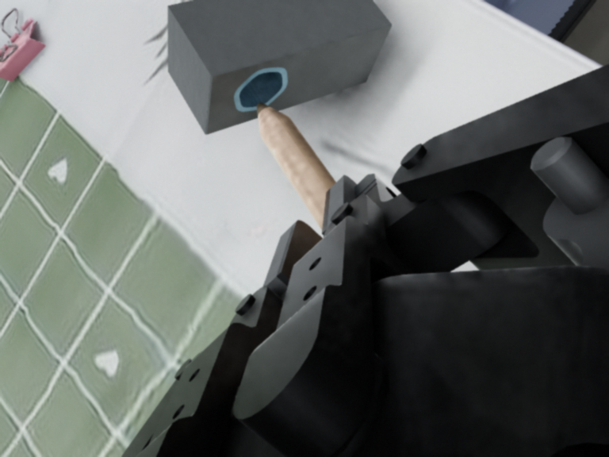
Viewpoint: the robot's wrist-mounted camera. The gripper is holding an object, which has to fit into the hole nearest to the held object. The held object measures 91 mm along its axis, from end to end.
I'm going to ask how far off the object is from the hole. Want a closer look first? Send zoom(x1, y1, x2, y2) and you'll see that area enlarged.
zoom(130, 20, 340, 230)
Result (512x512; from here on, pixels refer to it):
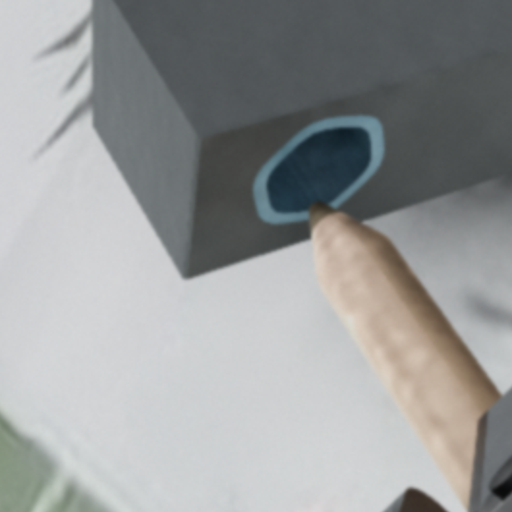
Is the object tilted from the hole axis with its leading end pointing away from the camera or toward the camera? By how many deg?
13 degrees away
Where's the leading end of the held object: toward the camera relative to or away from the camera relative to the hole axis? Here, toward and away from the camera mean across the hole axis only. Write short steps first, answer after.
Leading end at (316, 208), hole at (320, 171)
Gap along the axis ≈ 3.2 mm
Pushed straight in, it lands at (306, 192)
Its miss has a component of 9.7 px away from the camera
Scale that way ≈ 3.83 px/mm
Offset = 9.7 / 3.83 = 2.5 mm
Answer: away
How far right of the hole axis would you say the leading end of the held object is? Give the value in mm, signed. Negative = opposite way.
-3.3
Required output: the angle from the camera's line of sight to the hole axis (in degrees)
58
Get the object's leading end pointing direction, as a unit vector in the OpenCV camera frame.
[-0.46, -0.73, 0.51]
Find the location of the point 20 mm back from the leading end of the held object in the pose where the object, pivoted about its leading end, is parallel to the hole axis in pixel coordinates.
(386, 316)
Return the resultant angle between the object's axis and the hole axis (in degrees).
13
